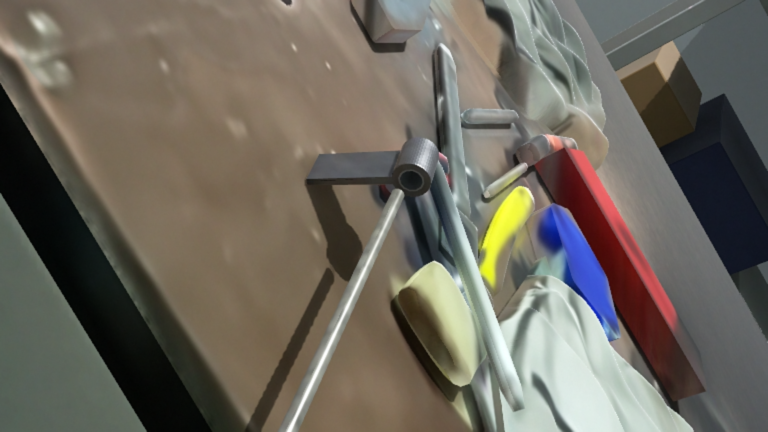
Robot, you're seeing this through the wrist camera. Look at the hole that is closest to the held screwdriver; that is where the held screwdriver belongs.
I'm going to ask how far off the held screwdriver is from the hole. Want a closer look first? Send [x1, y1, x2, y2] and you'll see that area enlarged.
[360, 150, 460, 250]
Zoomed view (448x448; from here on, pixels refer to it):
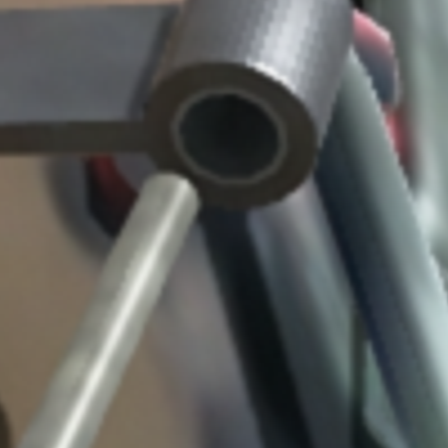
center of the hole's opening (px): (229, 136)
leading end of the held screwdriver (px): (169, 198)
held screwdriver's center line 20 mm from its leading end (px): (107, 333)
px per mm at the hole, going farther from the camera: 9.3
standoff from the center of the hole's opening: 8 mm
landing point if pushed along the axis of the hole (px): (189, 143)
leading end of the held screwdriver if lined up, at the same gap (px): (210, 191)
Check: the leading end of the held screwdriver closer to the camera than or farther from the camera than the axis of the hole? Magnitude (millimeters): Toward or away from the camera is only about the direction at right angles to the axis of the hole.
2 mm farther
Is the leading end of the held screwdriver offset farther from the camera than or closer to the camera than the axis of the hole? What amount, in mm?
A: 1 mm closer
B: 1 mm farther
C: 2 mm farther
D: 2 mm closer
C
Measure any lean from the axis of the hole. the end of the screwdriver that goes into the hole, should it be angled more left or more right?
left
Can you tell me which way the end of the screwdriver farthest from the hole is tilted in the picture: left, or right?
Left
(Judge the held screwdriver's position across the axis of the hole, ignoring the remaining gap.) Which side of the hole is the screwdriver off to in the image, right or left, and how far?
Left, 3 mm
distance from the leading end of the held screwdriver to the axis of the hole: 4 mm
